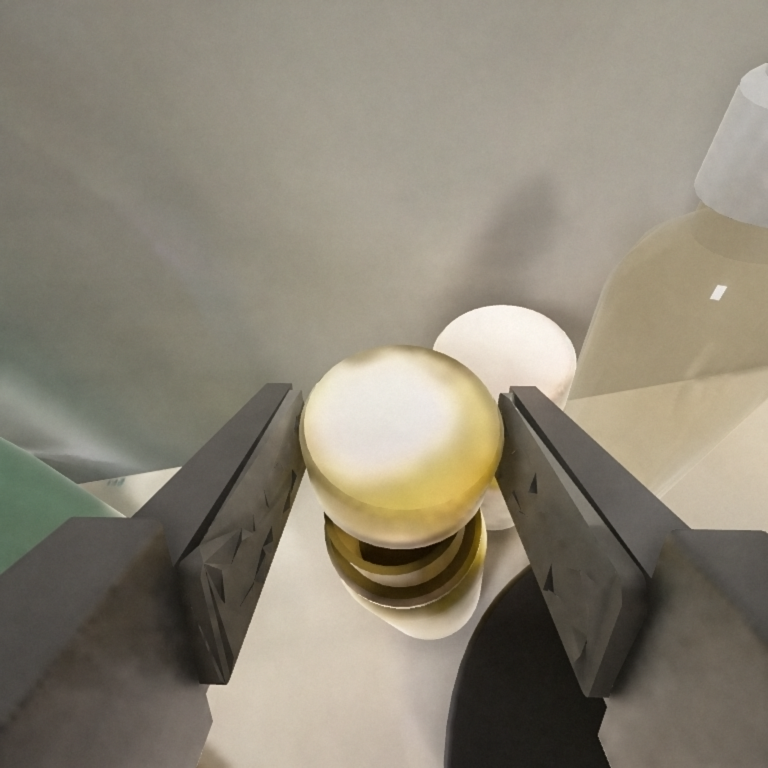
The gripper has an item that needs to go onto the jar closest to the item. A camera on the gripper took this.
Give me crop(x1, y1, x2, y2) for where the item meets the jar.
crop(300, 320, 590, 610)
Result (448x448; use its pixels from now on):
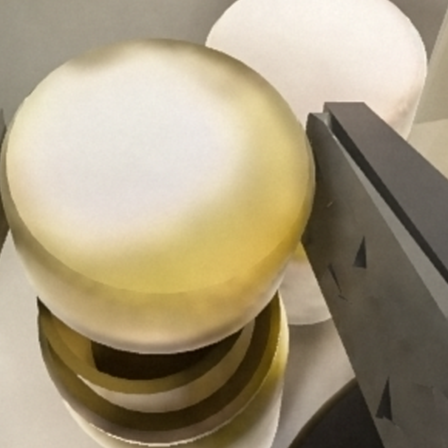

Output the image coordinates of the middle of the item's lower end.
(152,214)

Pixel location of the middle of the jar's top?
(142,274)

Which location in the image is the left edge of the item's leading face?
(18,255)

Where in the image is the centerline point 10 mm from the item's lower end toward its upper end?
(155,169)

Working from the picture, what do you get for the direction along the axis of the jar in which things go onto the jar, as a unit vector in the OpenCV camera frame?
[0.17, 0.59, 0.79]

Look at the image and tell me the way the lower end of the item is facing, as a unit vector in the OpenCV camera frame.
[0.00, 0.62, 0.79]

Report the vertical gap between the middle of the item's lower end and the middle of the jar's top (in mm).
5.6 mm

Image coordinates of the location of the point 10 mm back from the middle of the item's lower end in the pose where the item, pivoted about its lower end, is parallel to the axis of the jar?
(139,172)

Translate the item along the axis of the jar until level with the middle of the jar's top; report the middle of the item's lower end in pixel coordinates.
(159,234)

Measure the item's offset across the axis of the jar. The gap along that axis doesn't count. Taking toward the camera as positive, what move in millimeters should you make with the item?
4.0 mm

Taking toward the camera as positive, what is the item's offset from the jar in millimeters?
-4.0 mm

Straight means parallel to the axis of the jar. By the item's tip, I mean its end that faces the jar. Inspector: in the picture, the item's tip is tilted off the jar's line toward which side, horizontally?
Left

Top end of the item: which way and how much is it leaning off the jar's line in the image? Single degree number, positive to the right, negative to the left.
10°

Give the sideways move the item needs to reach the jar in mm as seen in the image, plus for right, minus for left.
-3.6 mm

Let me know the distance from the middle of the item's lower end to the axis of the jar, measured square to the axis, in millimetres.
5.4 mm
